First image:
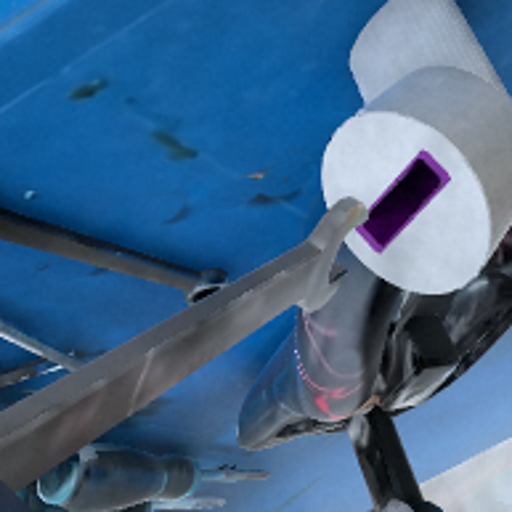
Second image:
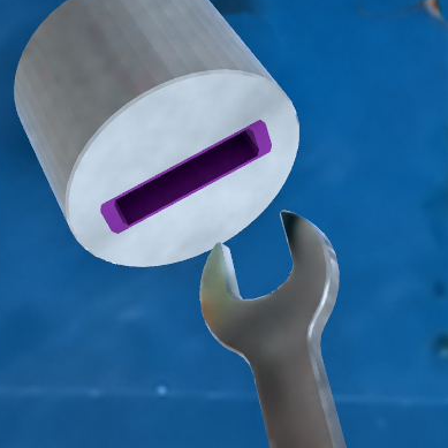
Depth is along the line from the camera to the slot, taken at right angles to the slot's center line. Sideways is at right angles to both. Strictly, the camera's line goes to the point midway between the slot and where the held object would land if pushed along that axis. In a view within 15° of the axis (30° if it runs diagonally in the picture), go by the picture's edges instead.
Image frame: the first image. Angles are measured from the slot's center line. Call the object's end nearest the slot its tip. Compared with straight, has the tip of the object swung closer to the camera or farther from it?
farther

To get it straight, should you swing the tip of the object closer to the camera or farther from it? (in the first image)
closer

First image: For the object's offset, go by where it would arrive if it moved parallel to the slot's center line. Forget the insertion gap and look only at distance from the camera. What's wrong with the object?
Too far from the camera.

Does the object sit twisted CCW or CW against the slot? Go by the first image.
It sits twisted 21° CCW.

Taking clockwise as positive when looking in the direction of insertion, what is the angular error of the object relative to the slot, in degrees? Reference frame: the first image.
-21°

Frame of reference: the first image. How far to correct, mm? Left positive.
-3 mm

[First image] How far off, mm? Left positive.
3 mm

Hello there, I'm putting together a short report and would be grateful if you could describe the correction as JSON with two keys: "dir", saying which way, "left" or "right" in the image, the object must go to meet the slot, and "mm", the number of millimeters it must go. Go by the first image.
{"dir": "right", "mm": 3}
